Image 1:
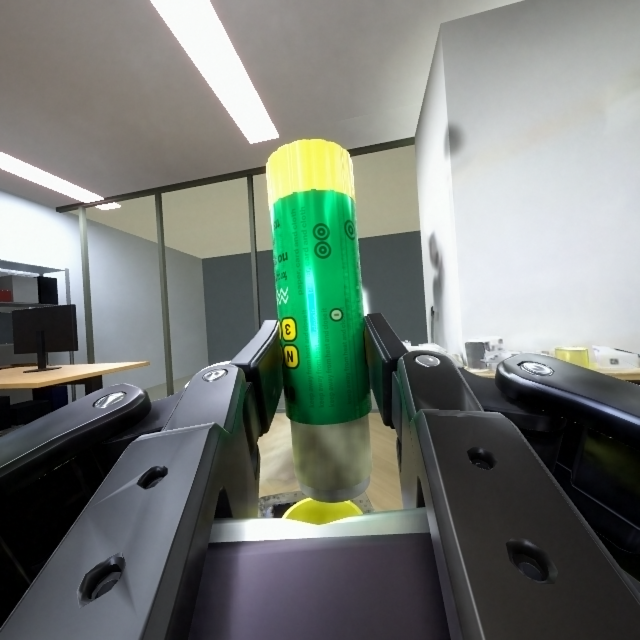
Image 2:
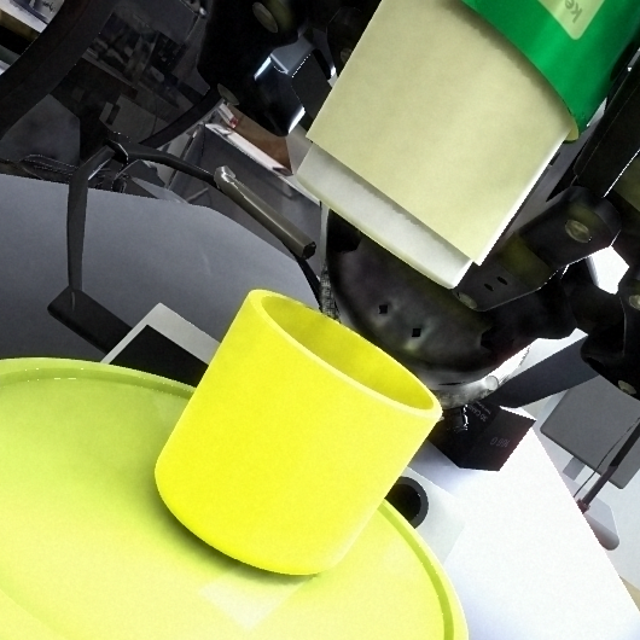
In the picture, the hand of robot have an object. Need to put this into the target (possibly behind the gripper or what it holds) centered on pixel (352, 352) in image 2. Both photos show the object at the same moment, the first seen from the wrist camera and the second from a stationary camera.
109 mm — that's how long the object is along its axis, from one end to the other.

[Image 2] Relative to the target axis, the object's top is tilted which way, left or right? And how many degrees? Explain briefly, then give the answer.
Lower end at (376, 237)
30 mm back along its center line: (507, 25)
If it were straight, that would be at (504, 24)
The difference has a component of 2.9 px right
At about 8.62 px/mm, that's 2.9 / 8.62 = 0.3 mm
Its top leans asin(0.3 / 30) = 1° that way, so its lower end points left
Answer: right, 1 degree
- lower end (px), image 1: (334, 479)
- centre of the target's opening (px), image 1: (322, 524)
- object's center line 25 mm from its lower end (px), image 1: (328, 407)
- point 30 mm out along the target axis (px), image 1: (316, 437)
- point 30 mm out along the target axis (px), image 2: (471, 161)
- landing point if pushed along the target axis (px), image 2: (319, 331)
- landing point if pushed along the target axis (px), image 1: (337, 523)
